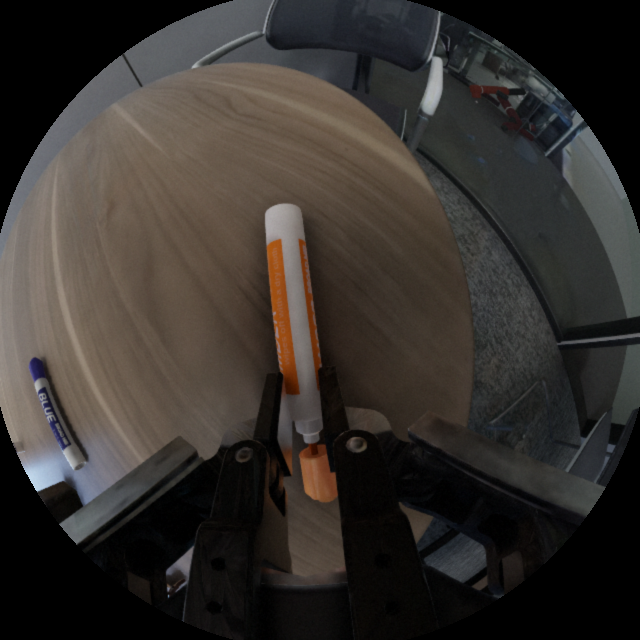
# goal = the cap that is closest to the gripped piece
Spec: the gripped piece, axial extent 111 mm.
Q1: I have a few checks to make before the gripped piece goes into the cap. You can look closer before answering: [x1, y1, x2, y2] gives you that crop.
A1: [270, 380, 380, 490]
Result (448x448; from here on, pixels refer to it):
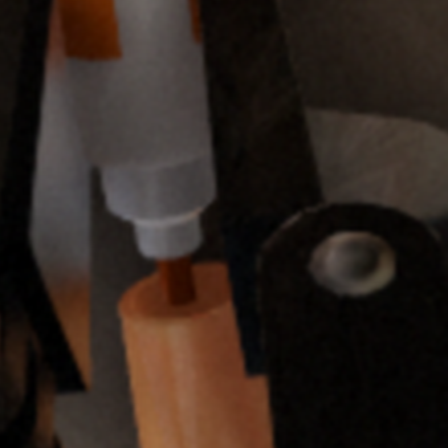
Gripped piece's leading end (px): x=179, y=298
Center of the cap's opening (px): x=185, y=291
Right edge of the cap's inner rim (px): x=241, y=278
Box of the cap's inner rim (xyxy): [130, 267, 241, 317]
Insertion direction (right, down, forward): [0.20, 0.97, -0.12]
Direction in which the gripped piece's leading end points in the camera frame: [0.13, 0.99, -0.07]
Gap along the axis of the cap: 0.7 mm
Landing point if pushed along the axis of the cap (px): x=180, y=303
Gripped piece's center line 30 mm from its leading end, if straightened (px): x=121, y=47
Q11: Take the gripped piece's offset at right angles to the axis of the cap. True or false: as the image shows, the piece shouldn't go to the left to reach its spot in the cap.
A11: True
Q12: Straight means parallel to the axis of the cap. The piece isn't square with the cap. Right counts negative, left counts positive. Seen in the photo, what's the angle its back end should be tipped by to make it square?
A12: 4°
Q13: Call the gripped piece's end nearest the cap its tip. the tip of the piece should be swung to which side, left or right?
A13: right
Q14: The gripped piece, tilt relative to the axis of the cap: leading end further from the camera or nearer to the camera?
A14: Further
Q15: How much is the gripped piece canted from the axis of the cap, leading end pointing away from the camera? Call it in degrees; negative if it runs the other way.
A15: 4
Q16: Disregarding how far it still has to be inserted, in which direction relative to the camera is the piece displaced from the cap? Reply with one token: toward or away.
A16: toward
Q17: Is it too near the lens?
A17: Yes
